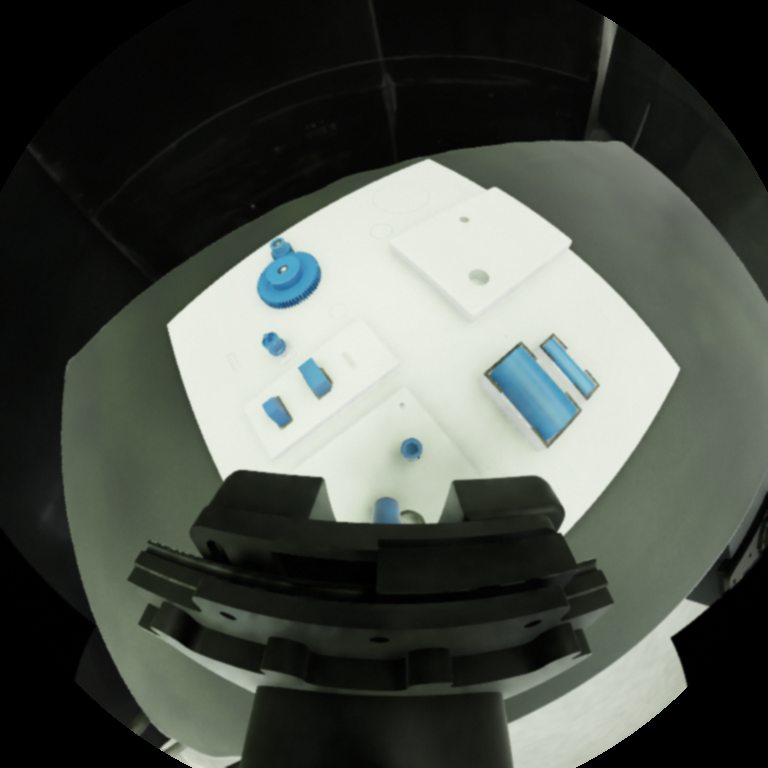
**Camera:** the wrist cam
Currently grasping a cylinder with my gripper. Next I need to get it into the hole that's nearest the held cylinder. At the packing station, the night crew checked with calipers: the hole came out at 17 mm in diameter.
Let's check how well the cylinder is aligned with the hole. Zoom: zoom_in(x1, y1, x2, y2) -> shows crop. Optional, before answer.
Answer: zoom_in(330, 430, 450, 550)
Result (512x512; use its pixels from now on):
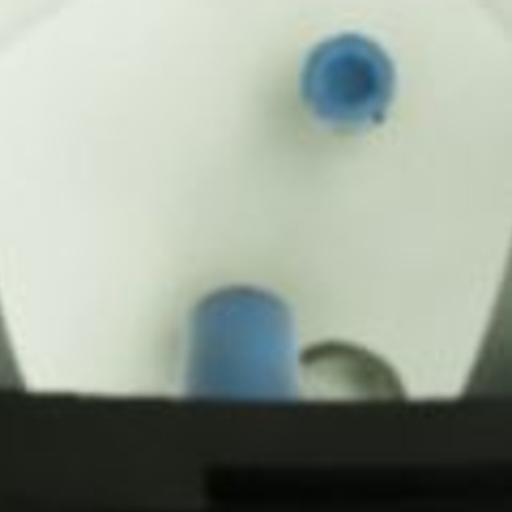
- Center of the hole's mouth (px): (335, 412)
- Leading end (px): (241, 331)
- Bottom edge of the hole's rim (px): (335, 467)
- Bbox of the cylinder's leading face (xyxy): [185, 284, 297, 376]
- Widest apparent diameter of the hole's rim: 115 px
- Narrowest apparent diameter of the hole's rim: 108 px
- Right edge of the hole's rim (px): (393, 411)
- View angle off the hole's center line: 9°
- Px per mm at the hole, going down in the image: 6.4
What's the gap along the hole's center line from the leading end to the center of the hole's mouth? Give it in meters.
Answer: Can't tell exactly when looking along the axis: about 0.0000 to 0.0210 m. A look from the side would settle it.
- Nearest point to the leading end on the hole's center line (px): (333, 420)
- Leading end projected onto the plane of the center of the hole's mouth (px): (246, 327)
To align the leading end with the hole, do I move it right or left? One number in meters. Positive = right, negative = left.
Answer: 0.0132
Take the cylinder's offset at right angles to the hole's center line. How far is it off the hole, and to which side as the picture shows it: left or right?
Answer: 13.2 mm to the left
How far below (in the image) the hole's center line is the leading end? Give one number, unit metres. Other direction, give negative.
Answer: -0.0133
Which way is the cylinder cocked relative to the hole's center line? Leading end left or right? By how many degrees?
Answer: Left, 5°
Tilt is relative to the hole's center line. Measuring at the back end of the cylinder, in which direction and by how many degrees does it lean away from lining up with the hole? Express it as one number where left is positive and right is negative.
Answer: -5°
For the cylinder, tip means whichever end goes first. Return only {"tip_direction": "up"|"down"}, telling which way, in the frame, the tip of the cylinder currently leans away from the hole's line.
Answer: {"tip_direction": "up"}
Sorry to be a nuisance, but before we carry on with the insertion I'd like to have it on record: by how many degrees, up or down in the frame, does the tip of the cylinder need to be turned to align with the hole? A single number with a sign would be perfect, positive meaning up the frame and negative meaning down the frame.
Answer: -28°
